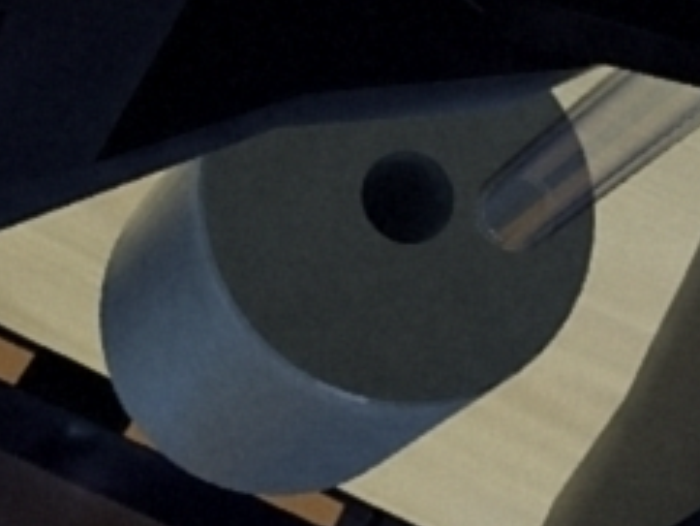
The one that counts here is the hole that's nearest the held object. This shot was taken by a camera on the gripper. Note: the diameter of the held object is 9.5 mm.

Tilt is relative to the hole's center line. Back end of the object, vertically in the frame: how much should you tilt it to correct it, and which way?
5°, up

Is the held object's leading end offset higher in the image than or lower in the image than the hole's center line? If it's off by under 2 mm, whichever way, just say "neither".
neither

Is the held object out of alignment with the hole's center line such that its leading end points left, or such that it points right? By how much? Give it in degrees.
4 degrees right

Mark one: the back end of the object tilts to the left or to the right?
left

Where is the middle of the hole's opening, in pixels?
(408, 196)

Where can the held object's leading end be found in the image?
(515, 210)

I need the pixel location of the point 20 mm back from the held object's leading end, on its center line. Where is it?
(571, 165)

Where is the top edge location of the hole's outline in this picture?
(414, 151)

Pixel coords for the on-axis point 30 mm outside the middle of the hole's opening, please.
(508, 105)

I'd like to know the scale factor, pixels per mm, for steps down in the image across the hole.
8.6

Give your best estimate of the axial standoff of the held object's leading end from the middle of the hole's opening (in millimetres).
2

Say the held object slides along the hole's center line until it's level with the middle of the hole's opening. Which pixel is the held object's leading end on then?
(507, 216)

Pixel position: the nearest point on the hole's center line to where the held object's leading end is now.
(415, 190)

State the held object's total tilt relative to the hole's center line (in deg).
6
